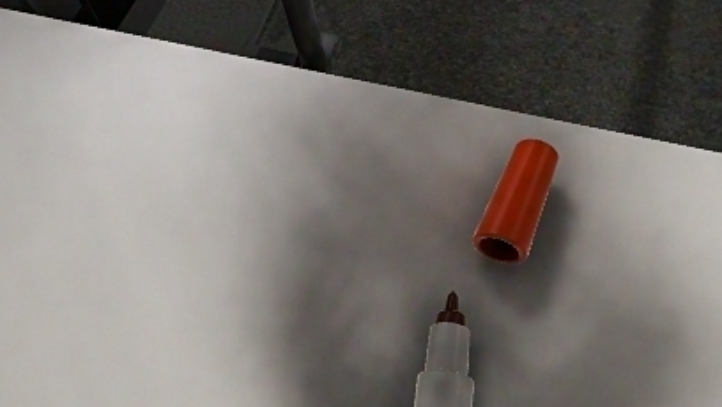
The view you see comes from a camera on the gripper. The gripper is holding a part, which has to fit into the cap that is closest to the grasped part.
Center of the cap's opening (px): (498, 250)
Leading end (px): (453, 289)
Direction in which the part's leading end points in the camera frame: [0.15, -0.88, 0.45]
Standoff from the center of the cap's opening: 15.4 mm
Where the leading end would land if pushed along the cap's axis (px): (471, 245)
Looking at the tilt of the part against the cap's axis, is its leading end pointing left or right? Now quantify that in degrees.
Left, 16°
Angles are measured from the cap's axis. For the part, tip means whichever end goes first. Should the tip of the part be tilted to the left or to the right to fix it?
The tip should be tilted to the right.
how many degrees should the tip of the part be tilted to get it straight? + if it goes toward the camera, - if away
+4°
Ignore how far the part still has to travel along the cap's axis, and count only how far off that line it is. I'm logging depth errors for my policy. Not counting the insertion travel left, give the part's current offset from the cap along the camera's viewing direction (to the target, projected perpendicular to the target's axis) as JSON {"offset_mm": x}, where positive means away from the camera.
{"offset_mm": 3.5}
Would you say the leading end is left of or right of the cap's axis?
Left
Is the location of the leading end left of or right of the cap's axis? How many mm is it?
Left, 7.7 mm
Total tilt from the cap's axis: 16°
